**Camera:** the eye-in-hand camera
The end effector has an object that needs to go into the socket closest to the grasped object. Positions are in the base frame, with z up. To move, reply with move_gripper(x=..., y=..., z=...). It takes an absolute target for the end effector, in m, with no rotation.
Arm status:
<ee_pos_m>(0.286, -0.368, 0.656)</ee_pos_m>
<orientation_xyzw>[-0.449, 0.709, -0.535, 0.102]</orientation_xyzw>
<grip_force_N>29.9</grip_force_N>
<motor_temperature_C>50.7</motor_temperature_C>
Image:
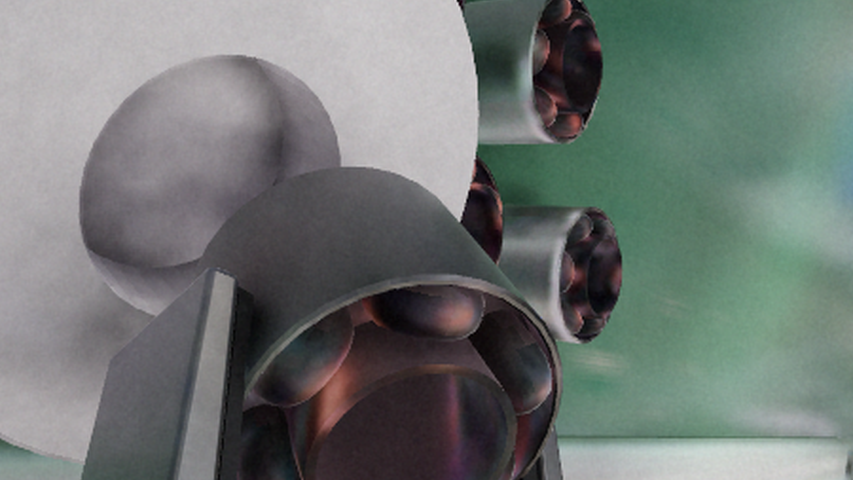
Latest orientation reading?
[-0.449, 0.709, -0.535, 0.102]
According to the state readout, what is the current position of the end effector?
(0.286, -0.368, 0.656)
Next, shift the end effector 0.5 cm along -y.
move_gripper(x=0.286, y=-0.373, z=0.656)
